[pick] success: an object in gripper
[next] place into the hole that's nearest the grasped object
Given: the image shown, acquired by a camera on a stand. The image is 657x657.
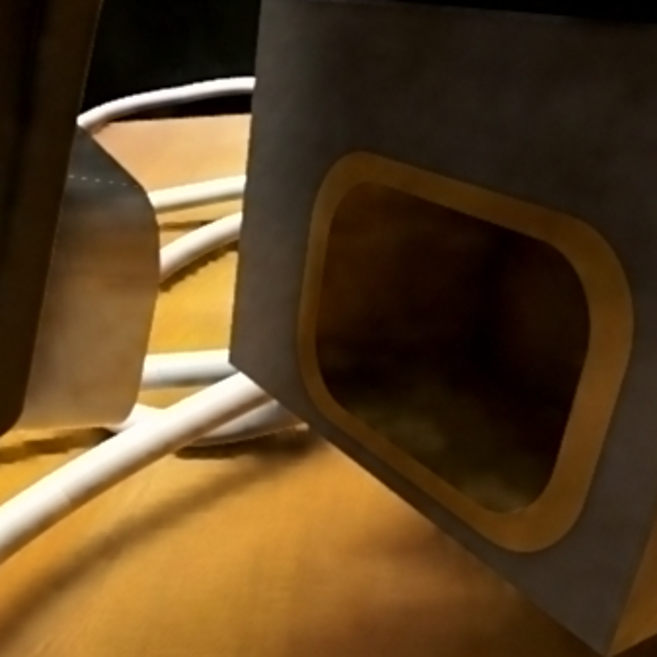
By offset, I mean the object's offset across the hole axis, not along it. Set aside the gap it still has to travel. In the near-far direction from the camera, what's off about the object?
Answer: It's too far from the camera.
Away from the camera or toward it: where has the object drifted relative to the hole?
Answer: Away from it
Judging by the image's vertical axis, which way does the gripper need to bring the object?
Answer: Down
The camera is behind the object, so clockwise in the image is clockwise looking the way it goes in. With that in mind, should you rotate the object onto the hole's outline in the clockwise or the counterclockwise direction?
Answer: Rotate it in the counterclockwise direction.
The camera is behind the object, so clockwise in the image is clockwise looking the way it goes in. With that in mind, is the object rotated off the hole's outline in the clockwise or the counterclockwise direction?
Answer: It's rotated off in the clockwise direction.
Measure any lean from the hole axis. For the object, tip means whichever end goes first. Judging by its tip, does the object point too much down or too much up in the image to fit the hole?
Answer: down
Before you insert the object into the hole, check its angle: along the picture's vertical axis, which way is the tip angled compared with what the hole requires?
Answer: Down
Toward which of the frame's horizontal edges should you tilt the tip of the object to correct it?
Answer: Toward the top edge
